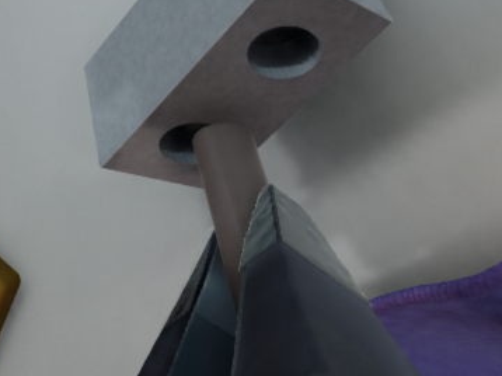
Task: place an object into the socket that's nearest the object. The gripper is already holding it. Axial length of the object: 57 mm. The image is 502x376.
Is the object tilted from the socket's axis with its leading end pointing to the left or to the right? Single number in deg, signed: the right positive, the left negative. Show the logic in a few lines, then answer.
Leading end at (223, 139)
20 mm back along its center line: (246, 215)
If it were straight, that would be at (247, 215)
The difference has a component of 1.5 px to the left
At about 4.79 px/mm, that's 1.5 / 4.79 = 0.3 mm
Its tail end leans asin(0.3 / 20) = 1° that way, so its leading end points to the right
Final answer: 1
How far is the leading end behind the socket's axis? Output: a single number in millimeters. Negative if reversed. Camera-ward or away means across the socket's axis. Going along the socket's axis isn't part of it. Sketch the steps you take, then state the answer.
Leading end at (223, 139), socket at (195, 144)
Gap along the axis ≈ 6.0 mm
Pushed straight in, it lands at (216, 119)
Its miss has a component of 16.9 px toward the viewer
Scale that way ≈ 2.44 px/mm
Offset = 16.9 / 2.44 = 6.9 mm
Final answer: -6.9
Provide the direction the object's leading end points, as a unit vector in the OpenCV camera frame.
[-0.25, -0.67, 0.69]
